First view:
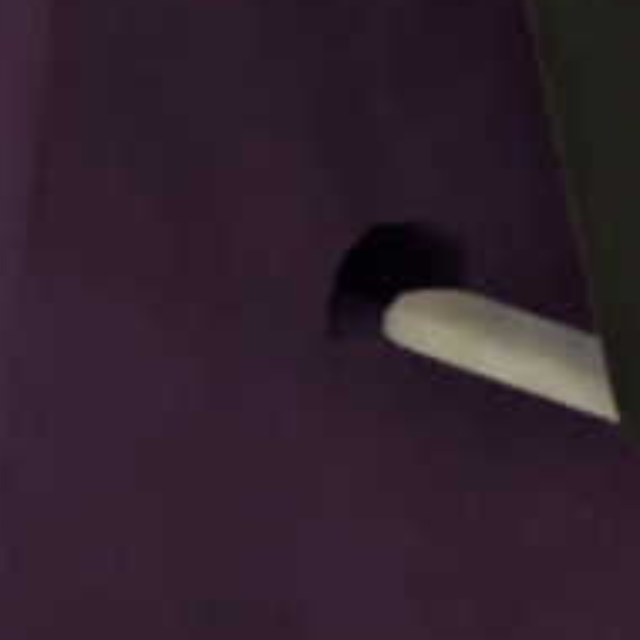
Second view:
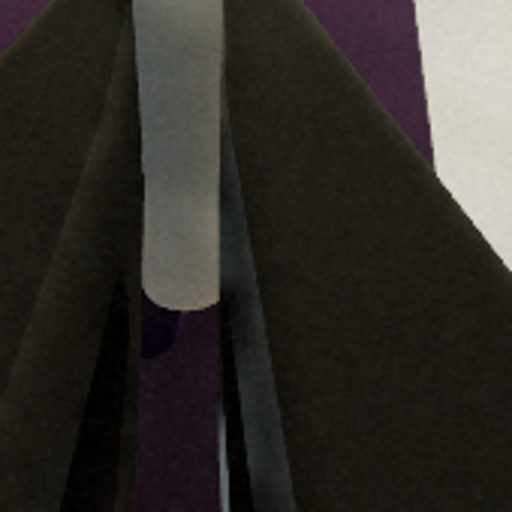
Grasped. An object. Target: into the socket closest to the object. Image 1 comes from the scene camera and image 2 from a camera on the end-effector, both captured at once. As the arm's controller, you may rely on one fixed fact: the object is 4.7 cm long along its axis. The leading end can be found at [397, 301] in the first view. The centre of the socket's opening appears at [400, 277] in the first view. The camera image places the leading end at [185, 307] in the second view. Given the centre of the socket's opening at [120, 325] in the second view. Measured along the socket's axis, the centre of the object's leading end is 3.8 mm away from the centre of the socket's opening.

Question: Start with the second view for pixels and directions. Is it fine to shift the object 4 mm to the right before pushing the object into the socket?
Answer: No. That move goes the wrong way. Tilt the object's back end 8° to the right and 4° nearer to the camera, pivoting on its leading end. Move the object 4 mm to the left. Then slide it straight in.
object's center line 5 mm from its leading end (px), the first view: [487, 332]
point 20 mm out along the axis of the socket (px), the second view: [142, 171]
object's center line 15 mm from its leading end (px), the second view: [181, 173]
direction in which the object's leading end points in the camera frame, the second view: [0.04, 0.62, 0.78]
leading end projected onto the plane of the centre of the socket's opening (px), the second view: [179, 331]
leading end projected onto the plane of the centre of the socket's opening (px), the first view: [336, 283]
